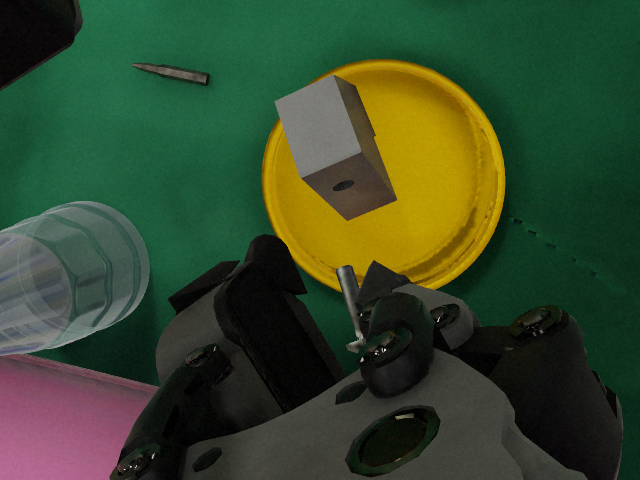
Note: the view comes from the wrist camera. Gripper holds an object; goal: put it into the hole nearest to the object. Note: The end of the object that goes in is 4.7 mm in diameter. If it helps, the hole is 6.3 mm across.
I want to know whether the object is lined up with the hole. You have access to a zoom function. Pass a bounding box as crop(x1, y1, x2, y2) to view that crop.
crop(220, 140, 430, 350)
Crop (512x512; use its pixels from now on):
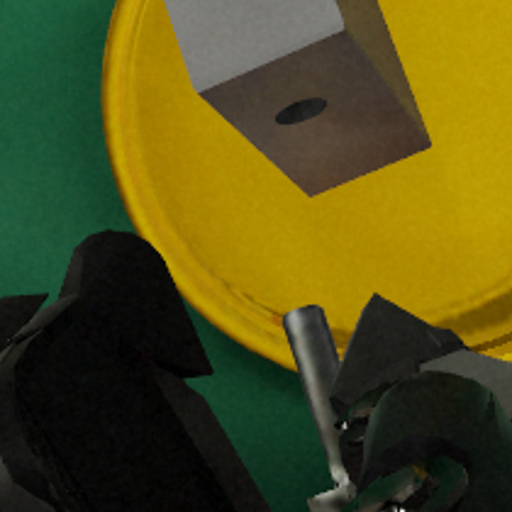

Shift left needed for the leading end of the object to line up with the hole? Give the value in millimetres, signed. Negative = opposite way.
-7.4

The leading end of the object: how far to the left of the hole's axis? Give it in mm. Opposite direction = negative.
7.4

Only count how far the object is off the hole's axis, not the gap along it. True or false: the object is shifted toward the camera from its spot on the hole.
True

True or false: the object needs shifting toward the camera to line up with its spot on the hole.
False
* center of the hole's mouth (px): [301, 111]
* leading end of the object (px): [300, 309]
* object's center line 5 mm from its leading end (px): [314, 352]
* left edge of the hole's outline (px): [275, 120]
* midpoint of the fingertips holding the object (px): [328, 407]
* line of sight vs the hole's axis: 68°

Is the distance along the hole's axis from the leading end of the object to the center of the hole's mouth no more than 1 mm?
no
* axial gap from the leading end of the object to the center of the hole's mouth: 23.1 mm
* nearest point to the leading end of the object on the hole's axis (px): [366, 293]
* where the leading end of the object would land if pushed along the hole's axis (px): [237, 124]
